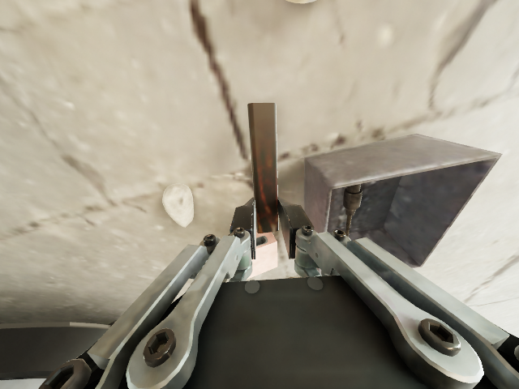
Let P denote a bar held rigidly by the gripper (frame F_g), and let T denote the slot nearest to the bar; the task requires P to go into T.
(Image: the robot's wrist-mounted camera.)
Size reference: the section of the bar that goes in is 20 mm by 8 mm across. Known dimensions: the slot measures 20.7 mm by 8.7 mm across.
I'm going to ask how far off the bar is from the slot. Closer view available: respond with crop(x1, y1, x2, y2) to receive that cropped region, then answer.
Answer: crop(190, 150, 330, 290)
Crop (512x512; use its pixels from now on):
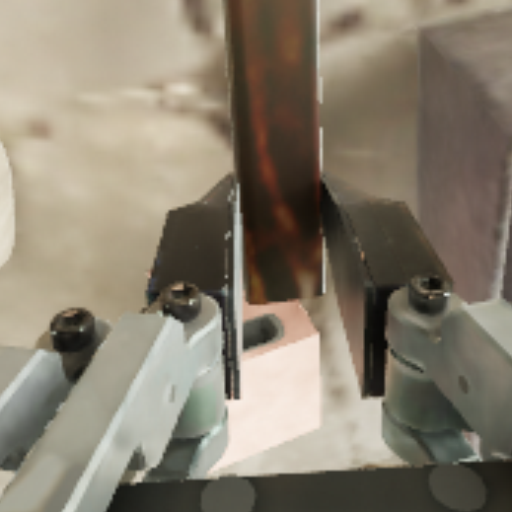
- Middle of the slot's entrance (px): [240, 337]
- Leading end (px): [284, 293]
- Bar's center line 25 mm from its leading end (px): [279, 199]
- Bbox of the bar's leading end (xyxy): [243, 281, 324, 305]
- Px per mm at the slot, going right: 3.6
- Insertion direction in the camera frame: [0.07, 0.83, 0.56]
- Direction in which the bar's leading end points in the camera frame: [0.06, 0.95, 0.32]
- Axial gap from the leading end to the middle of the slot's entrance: 21.8 mm
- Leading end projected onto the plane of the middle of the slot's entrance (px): [287, 350]
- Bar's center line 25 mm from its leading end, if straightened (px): [279, 214]
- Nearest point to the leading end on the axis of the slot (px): [233, 281]
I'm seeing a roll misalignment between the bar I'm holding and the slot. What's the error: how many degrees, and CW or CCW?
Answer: 10° CW
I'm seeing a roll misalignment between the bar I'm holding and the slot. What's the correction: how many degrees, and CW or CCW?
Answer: 10° CCW
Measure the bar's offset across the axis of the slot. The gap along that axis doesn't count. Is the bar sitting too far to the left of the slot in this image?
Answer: No
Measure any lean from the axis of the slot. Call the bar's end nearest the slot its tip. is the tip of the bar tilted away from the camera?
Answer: no
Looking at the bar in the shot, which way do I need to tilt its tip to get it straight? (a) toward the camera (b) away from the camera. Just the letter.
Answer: b
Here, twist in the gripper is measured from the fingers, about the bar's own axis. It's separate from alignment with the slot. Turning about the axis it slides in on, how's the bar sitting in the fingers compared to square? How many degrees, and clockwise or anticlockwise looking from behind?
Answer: 8 degrees anticlockwise
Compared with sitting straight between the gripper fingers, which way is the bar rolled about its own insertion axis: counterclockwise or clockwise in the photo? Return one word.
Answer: counterclockwise
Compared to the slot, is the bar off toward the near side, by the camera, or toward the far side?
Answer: Toward the near side, 5.6 mm.
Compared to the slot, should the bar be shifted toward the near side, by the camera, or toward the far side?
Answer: Toward the far side, 5.6 mm.
